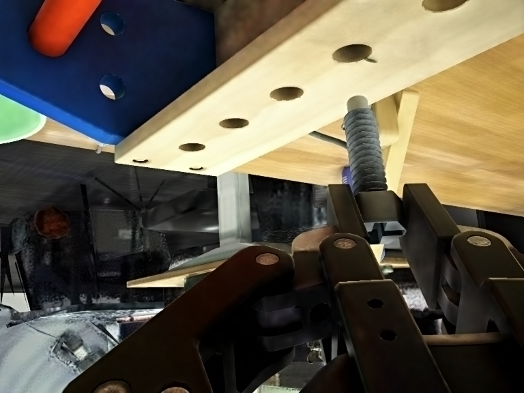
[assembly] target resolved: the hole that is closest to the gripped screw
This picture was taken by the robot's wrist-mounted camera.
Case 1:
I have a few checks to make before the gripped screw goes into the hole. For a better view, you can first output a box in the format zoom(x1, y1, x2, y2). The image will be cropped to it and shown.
zoom(210, 0, 480, 270)
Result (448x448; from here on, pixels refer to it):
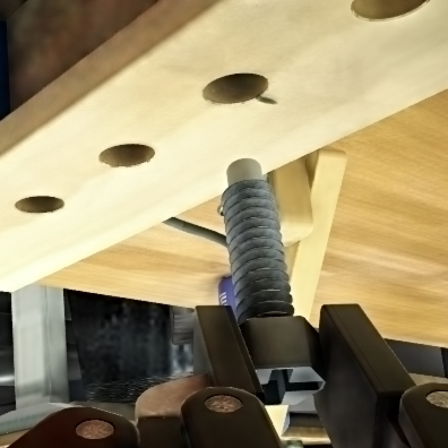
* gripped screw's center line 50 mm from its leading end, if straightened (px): (268, 402)
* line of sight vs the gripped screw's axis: 52°

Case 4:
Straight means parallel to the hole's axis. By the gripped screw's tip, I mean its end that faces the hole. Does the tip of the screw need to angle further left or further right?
Further right

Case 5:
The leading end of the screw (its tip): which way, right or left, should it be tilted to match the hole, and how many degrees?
Right, 2°

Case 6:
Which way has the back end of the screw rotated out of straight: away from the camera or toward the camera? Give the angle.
Toward the camera, 16°

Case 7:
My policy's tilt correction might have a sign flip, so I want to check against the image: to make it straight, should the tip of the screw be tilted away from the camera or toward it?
The tip should be tilted toward the camera.
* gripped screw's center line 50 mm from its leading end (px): (275, 381)

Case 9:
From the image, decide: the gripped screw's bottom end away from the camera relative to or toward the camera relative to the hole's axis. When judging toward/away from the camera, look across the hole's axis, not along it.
toward

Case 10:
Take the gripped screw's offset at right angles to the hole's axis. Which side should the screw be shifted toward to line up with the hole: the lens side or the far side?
the far side
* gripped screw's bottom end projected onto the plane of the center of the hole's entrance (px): (233, 77)
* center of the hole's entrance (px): (235, 89)
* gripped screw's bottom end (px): (243, 168)
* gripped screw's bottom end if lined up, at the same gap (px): (245, 177)
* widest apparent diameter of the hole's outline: 66 px
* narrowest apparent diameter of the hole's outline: 30 px
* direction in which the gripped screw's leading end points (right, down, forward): [-0.03, -0.87, 0.49]
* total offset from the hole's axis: 5.7 mm
